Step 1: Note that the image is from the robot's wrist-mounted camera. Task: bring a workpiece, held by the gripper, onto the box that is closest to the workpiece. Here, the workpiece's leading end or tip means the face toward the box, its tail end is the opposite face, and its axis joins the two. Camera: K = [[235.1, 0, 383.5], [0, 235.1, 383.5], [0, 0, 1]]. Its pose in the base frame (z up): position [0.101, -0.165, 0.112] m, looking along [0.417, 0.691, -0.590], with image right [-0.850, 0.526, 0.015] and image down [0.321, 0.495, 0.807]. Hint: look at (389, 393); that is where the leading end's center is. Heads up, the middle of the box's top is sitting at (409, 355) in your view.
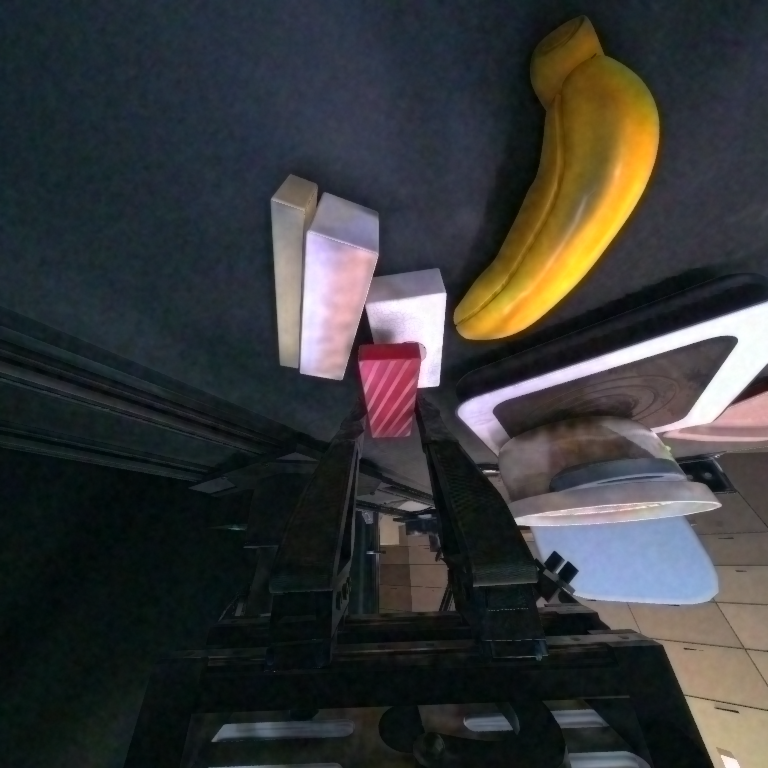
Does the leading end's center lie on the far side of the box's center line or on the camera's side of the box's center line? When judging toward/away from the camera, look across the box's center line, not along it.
Far side

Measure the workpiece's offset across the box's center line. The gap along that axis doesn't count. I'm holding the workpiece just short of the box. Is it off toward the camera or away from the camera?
It's off away from the camera.

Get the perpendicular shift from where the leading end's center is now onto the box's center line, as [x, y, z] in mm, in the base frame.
[-15.0, -3.6, 0.0]

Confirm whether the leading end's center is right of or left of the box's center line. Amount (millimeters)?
Left, 11.9 mm

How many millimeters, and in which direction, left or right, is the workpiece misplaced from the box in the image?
11.9 mm, left

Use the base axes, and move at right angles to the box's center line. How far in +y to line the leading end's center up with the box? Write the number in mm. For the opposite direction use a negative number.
-3.6

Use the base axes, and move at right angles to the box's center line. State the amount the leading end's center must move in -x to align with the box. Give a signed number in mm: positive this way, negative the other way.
15.0

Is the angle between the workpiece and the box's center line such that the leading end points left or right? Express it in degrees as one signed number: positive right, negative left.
-0.6

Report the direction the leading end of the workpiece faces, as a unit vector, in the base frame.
[0.00, -0.01, -1.00]
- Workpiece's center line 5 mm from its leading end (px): (390, 401)
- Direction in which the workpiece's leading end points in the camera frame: [-0.03, -0.81, 0.58]

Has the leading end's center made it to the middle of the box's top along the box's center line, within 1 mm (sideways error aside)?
No
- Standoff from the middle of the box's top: 17.6 mm
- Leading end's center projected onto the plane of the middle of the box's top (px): (389, 368)
